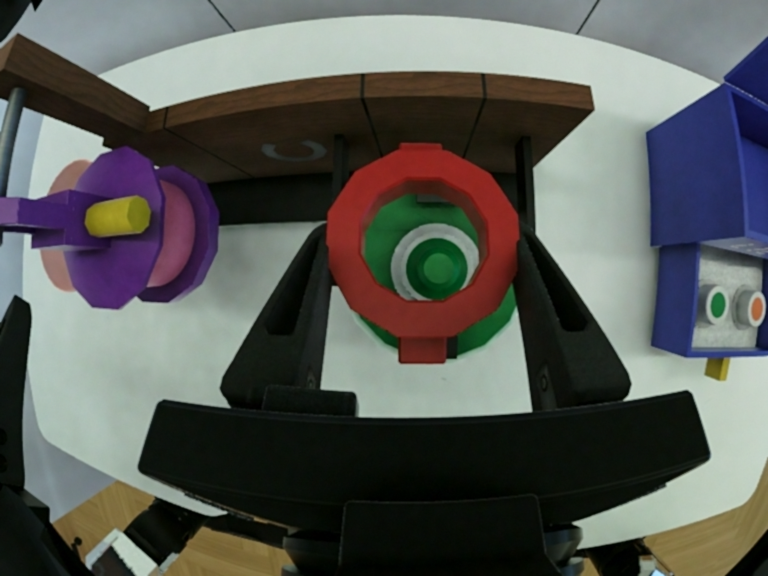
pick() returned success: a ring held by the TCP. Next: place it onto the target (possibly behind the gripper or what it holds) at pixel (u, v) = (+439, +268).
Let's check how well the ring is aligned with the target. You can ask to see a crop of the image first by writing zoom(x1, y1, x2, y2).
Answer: zoom(240, 150, 570, 480)
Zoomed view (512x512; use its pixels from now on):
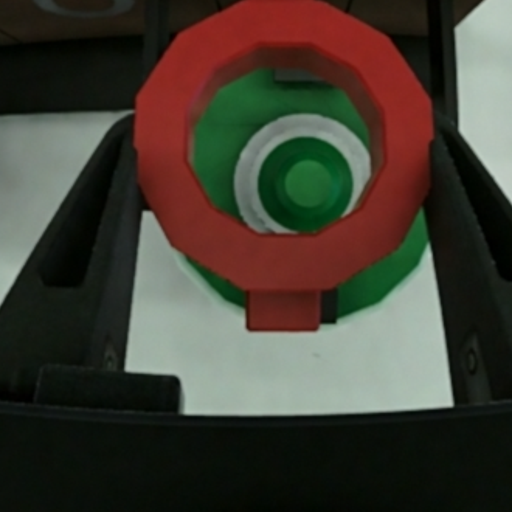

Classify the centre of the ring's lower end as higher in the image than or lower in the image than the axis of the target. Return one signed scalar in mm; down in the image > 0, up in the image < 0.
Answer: -6.6

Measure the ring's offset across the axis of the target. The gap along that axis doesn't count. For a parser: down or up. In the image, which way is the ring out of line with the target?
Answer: up

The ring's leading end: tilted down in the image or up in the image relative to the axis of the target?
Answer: down

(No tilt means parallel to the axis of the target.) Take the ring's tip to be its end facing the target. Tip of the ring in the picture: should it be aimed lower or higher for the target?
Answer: higher

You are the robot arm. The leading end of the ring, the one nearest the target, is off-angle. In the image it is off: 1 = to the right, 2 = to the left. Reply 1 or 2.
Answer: 2

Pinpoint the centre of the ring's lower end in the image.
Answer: [282, 151]

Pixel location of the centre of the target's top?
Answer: [308, 183]

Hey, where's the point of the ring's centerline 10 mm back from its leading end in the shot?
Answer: [285, 139]

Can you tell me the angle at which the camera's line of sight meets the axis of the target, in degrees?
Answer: 3

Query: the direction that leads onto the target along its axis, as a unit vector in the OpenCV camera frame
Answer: [0.10, -0.04, 0.99]

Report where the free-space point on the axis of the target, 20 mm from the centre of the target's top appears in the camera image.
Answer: [312, 182]

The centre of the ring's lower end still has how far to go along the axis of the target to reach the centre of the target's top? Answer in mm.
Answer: Unclear from nearly end-on: probably 35 to 52 mm. A look from the side would help.

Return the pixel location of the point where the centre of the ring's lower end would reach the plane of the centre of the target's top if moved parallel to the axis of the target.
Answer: [281, 161]
